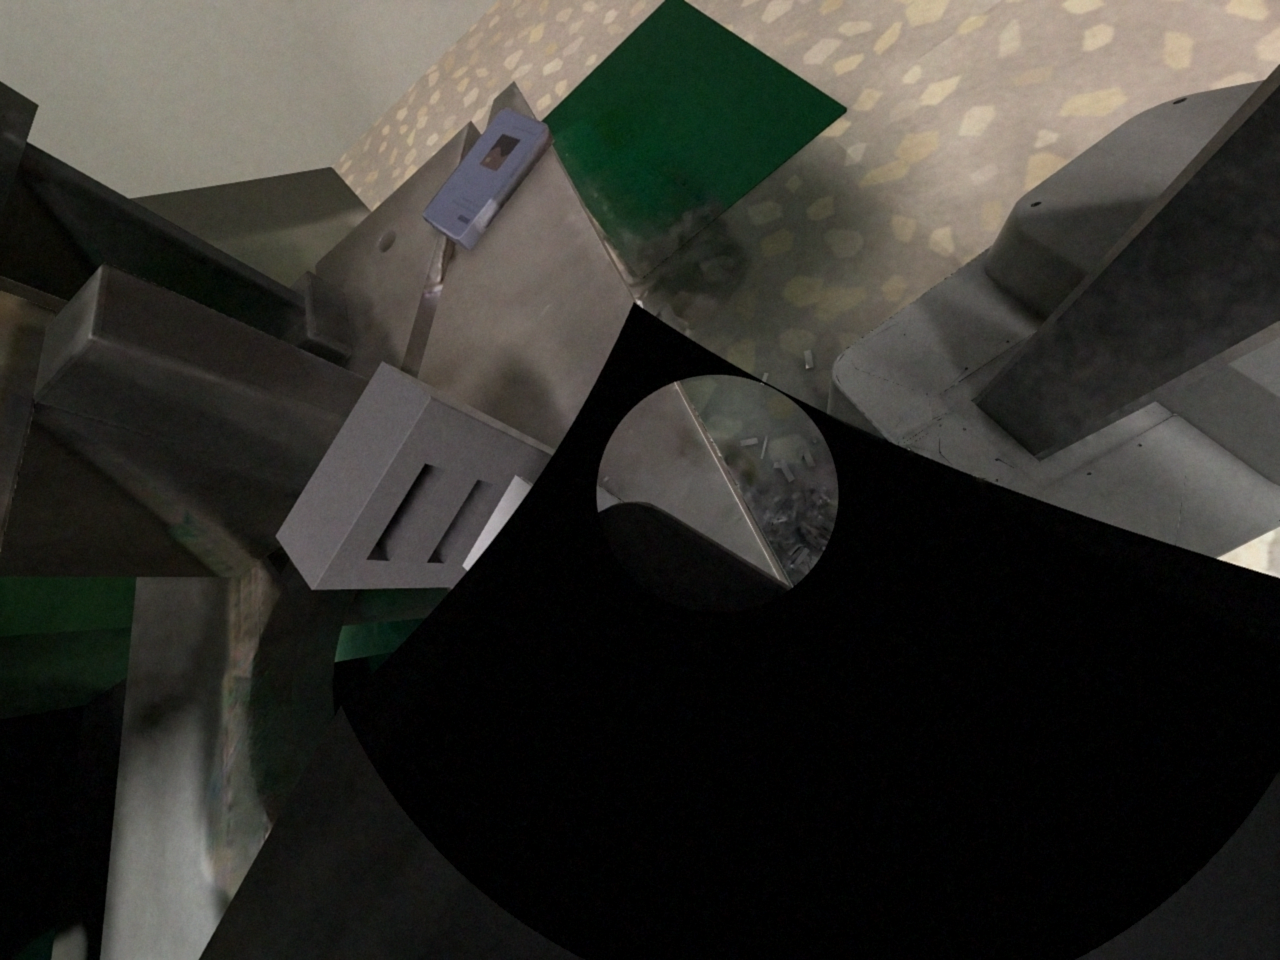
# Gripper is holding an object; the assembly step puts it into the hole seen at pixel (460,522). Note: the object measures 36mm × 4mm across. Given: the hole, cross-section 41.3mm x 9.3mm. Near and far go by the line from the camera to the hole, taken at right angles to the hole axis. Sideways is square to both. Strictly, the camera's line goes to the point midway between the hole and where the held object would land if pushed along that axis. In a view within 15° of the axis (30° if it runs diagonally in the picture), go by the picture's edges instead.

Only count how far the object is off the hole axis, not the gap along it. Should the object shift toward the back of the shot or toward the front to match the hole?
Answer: Toward the back

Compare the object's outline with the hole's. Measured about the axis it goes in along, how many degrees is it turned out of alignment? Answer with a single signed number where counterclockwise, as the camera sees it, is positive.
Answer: +2 degrees

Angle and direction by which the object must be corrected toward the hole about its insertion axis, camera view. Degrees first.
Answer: 2° clockwise

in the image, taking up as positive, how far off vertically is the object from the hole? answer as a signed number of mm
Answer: +8 mm
